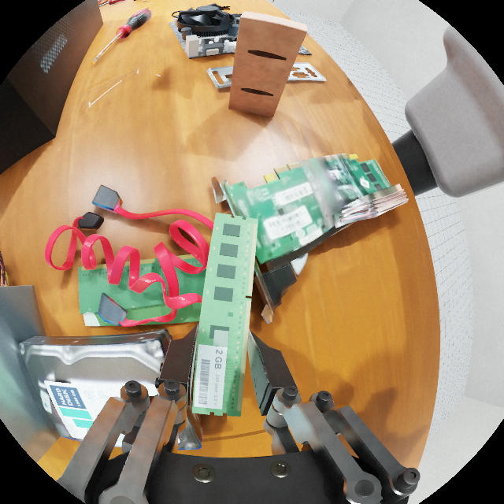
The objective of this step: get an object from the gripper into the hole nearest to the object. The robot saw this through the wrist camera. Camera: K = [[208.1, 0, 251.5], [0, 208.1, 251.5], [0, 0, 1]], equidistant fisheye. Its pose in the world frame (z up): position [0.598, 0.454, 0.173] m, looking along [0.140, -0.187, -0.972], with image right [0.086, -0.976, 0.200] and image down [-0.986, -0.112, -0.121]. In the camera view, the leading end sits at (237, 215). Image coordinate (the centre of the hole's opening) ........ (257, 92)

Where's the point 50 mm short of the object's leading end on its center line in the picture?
(227, 286)

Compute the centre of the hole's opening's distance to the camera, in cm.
22.8 cm

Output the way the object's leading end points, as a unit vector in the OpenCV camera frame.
[0.10, -0.93, 0.34]

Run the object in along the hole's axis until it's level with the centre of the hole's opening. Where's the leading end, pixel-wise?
(258, 92)

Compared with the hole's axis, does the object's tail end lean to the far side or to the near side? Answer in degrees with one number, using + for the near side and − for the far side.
12

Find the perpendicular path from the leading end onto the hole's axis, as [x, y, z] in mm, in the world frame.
[0.0, 0.8, 0.0]

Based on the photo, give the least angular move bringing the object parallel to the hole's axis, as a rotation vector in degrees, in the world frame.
[0, -12, 1]

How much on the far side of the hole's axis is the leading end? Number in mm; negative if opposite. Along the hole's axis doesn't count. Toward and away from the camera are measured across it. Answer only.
0.1

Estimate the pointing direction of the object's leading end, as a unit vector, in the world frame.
[0.98, -0.05, -0.20]

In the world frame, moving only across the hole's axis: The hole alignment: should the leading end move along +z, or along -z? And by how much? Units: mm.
0.0 mm
